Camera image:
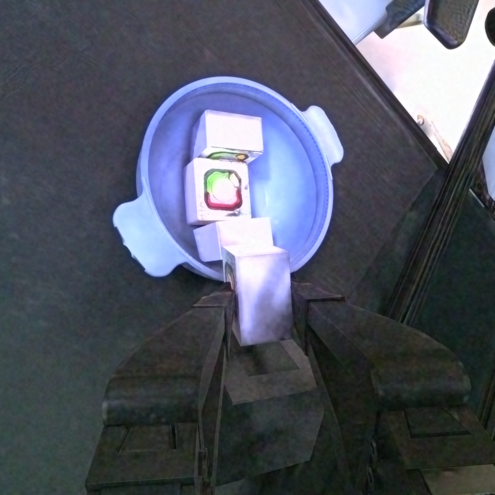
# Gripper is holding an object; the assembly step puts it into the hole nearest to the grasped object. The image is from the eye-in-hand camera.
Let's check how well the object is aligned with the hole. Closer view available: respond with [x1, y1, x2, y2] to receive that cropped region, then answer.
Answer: [120, 200, 320, 400]
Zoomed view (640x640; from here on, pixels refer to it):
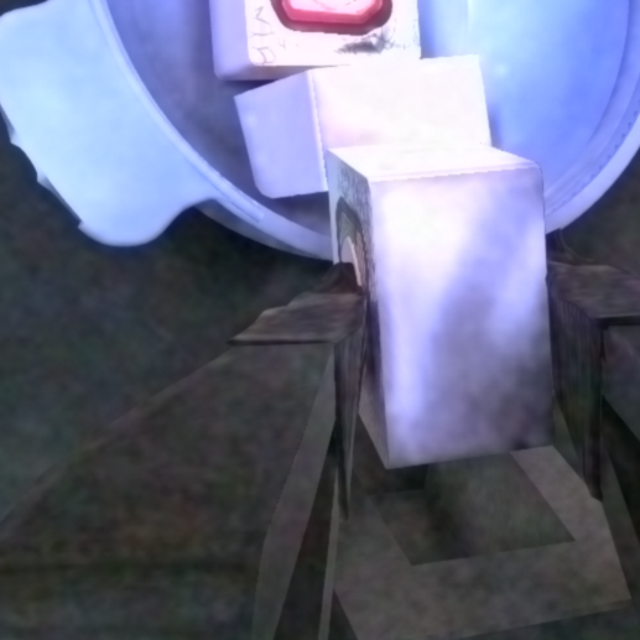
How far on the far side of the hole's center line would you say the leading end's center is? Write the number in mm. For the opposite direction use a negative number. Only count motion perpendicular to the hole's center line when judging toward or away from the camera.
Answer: 2
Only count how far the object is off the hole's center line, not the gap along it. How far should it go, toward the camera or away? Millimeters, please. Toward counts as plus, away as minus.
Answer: +2 mm
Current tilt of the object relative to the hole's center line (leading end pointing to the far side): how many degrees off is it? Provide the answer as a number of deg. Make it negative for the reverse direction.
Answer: -10
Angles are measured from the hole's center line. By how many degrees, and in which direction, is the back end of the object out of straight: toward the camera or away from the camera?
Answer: 10°, away from the camera
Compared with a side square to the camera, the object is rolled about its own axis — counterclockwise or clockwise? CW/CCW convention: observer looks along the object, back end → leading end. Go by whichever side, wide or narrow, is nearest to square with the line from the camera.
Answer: Counterclockwise
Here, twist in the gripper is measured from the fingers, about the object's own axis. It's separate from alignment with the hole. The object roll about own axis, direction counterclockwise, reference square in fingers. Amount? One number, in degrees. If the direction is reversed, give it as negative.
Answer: 10
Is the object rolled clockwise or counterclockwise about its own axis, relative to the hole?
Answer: Clockwise
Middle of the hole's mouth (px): (431, 457)
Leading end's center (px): (437, 411)
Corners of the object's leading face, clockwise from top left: (342, 380), (475, 363), (555, 450), (388, 474)
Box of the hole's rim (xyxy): [305, 375, 578, 566]
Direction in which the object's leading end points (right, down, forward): [0.06, 0.99, 0.12]
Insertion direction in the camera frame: [-0.17, 0.93, 0.32]
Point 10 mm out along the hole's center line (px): (444, 396)
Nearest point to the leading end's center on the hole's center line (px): (439, 418)
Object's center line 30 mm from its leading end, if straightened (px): (477, 219)
